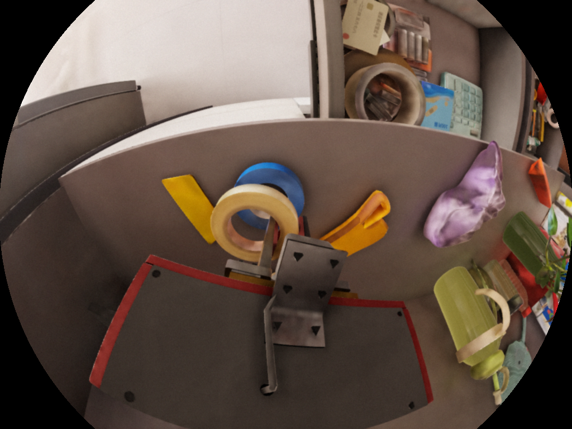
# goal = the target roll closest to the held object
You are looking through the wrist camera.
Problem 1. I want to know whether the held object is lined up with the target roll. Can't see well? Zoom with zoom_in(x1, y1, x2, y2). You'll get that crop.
zoom_in(170, 110, 330, 270)
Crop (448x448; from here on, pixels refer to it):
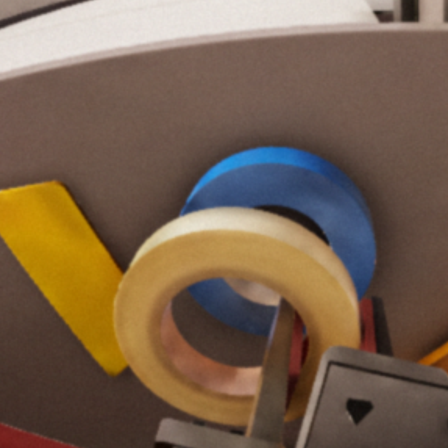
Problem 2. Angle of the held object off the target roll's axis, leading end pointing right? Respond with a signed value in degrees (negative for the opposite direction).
0
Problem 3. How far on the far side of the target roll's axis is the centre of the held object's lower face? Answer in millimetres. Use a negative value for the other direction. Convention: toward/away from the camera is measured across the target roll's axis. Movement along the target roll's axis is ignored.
3.2
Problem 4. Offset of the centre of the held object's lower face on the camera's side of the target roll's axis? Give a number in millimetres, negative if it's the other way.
-3.2
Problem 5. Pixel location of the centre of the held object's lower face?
(239, 314)
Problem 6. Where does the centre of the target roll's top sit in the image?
(273, 258)
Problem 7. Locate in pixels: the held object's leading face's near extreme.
(259, 209)
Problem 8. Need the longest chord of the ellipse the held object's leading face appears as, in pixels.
235
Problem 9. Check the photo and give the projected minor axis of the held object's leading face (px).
189
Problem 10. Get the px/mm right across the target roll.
2.9
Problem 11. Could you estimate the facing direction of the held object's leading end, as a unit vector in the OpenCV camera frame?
[0.02, -0.57, 0.82]
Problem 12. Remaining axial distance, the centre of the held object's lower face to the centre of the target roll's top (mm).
30.3 mm
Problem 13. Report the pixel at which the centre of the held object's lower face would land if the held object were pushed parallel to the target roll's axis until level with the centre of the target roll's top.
(251, 261)
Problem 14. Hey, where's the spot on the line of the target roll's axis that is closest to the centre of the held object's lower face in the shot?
(264, 311)
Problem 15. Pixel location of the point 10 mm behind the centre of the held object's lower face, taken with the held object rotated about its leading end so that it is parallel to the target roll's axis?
(235, 335)
